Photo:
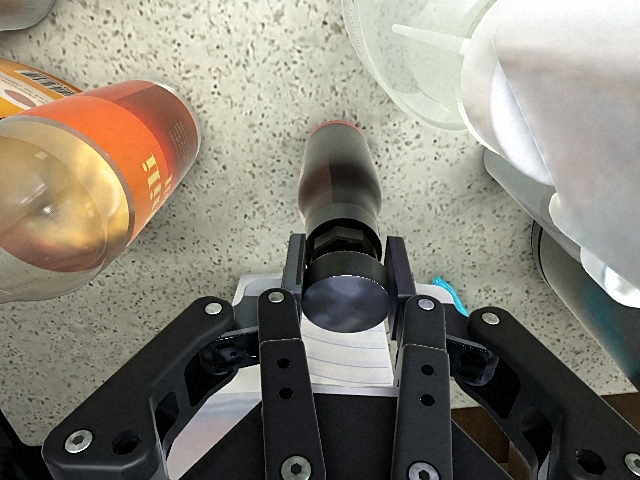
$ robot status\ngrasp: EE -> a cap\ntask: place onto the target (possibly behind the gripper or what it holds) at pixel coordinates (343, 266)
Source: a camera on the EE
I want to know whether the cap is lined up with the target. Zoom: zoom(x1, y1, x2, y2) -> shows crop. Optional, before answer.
zoom(260, 220, 400, 360)
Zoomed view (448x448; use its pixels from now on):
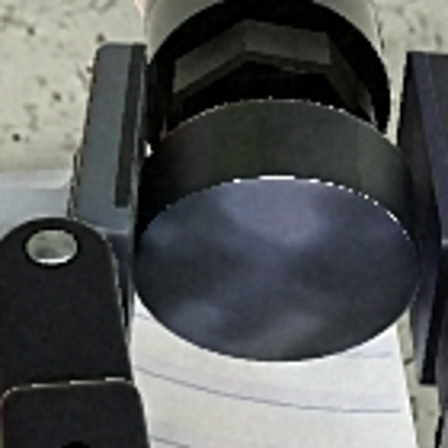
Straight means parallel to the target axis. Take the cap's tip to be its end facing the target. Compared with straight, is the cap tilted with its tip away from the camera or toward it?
It's tilted with its tip toward the camera.
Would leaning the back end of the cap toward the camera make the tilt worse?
No
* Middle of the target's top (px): [267, 147]
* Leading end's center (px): [275, 195]
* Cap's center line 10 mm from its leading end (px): [275, 261]
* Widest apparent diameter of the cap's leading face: 279 px
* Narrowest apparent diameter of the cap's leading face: 189 px
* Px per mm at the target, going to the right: 8.1
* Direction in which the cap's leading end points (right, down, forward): [0.04, -0.67, 0.74]
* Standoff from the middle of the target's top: 11.0 mm
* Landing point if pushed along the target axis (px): [271, 147]
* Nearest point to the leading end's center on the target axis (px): [270, 195]
